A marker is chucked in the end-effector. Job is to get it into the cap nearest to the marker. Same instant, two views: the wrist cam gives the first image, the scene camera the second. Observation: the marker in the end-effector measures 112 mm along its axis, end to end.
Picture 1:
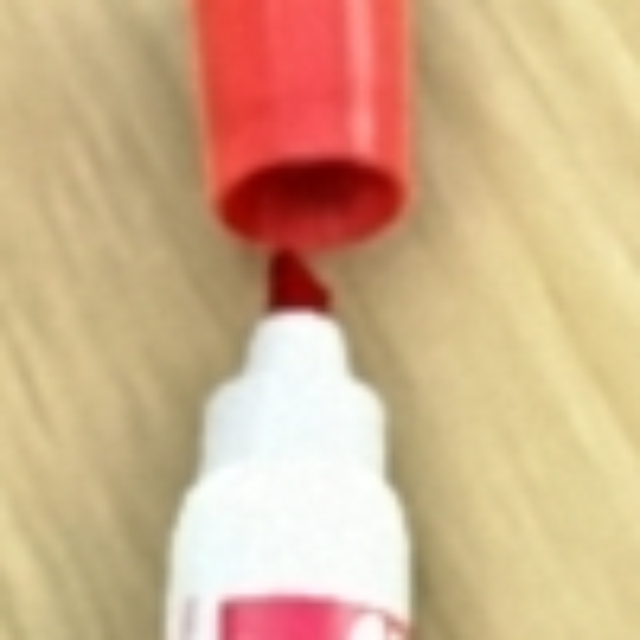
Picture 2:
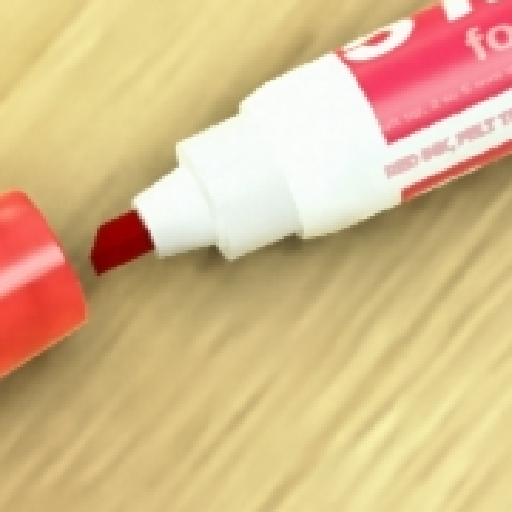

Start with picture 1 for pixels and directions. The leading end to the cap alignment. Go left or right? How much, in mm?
1.8 mm right
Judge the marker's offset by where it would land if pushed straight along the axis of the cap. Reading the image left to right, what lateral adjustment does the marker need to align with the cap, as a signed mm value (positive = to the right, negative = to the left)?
+1.8 mm
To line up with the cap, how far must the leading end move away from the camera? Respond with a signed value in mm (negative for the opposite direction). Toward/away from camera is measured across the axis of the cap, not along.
-2.2
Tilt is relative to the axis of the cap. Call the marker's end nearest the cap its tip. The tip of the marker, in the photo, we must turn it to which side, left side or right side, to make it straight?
left
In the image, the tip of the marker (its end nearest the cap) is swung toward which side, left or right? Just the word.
right
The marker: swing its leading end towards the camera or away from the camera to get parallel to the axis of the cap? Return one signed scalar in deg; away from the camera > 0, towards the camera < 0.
-2
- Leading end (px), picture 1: [291, 258]
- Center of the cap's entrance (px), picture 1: [311, 204]
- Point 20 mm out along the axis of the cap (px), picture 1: [328, 441]
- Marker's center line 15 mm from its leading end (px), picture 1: [285, 433]
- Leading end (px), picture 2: [88, 260]
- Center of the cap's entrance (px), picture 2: [51, 255]
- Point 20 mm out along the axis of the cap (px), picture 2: [225, 159]
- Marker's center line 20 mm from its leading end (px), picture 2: [270, 177]
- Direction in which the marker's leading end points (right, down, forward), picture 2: [-0.90, 0.41, -0.17]
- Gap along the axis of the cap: 3.4 mm
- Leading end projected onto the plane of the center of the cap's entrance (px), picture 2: [59, 276]
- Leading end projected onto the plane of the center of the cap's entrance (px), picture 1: [288, 220]
